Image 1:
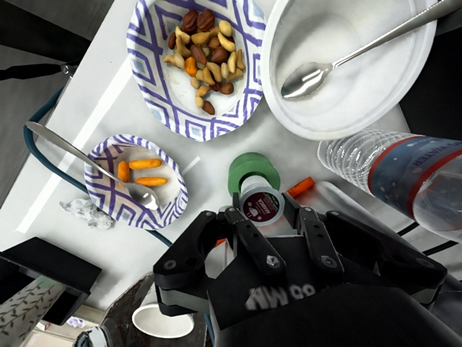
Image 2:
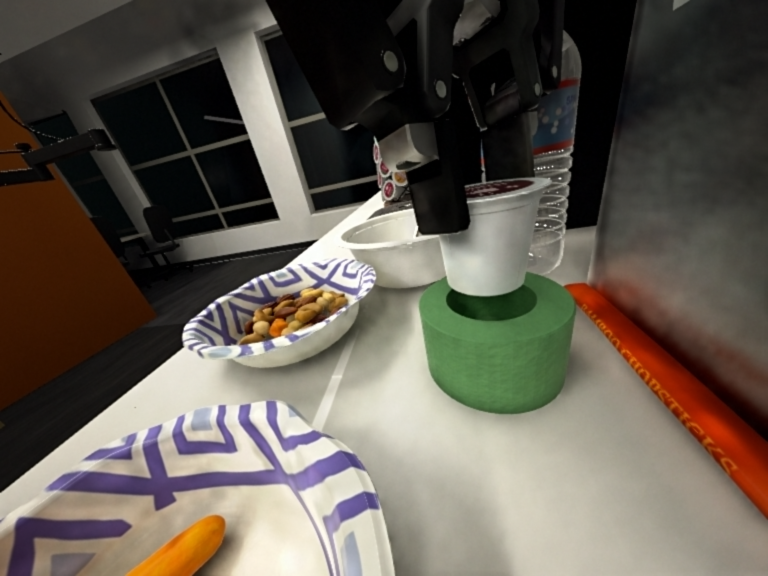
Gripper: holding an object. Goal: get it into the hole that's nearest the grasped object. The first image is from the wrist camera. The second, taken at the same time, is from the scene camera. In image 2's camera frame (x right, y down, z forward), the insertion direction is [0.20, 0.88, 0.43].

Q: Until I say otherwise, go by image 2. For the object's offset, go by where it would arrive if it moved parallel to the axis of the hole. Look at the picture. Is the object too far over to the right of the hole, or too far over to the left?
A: left
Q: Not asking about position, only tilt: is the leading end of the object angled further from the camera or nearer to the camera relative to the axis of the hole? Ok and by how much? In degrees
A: nearer, 1 degree
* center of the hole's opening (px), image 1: (253, 185)
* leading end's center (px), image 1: (254, 187)
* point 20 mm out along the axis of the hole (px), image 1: (256, 193)
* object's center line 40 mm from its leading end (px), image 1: (260, 205)
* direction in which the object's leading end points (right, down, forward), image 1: [0.00, -0.39, 0.92]
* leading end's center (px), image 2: (484, 280)
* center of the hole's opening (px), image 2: (488, 296)
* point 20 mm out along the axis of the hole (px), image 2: (487, 261)
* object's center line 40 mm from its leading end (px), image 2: (482, 199)
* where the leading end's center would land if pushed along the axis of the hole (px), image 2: (484, 295)
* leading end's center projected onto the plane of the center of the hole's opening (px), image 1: (253, 184)
